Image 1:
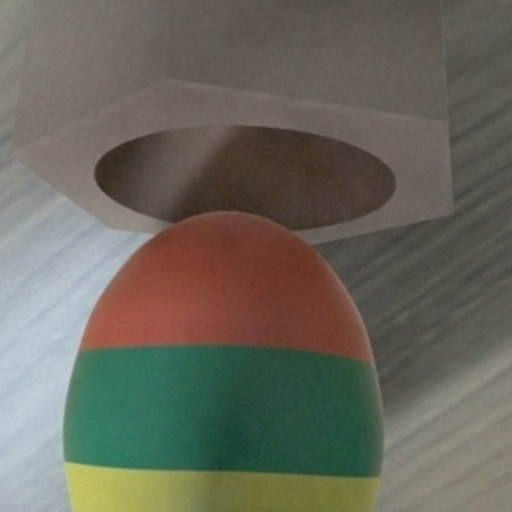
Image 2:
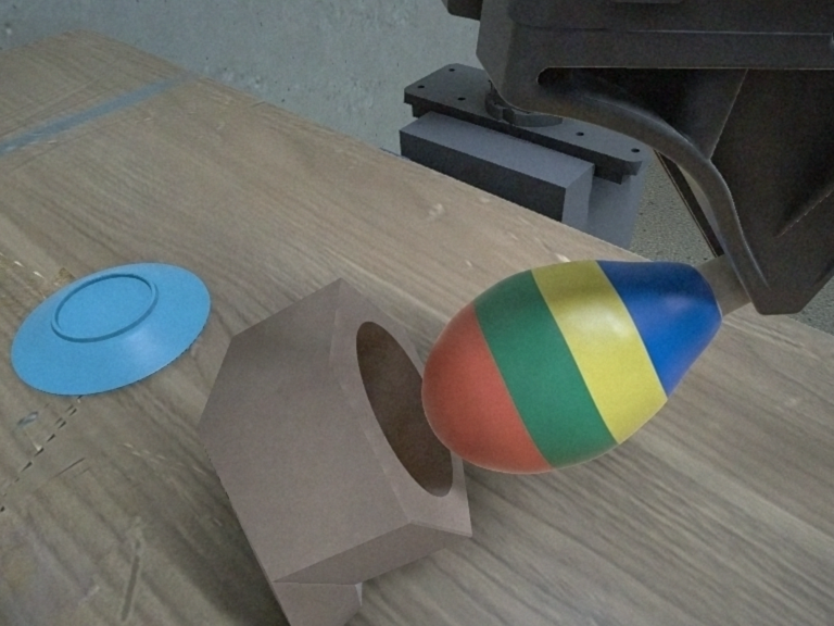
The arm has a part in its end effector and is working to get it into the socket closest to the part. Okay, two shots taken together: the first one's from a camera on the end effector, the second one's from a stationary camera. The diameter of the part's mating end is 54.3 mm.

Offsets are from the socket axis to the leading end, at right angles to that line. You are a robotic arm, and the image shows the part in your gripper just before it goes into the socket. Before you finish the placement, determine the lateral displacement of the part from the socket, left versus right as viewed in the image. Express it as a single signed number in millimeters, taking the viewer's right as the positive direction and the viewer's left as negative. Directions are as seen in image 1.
-2.4 mm
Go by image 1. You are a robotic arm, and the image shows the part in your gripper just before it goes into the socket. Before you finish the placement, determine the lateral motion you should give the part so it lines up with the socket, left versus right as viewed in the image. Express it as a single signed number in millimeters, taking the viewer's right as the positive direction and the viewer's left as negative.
+2.4 mm
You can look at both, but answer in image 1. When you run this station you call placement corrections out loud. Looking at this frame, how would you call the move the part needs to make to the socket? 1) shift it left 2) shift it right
2
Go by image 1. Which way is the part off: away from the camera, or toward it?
away
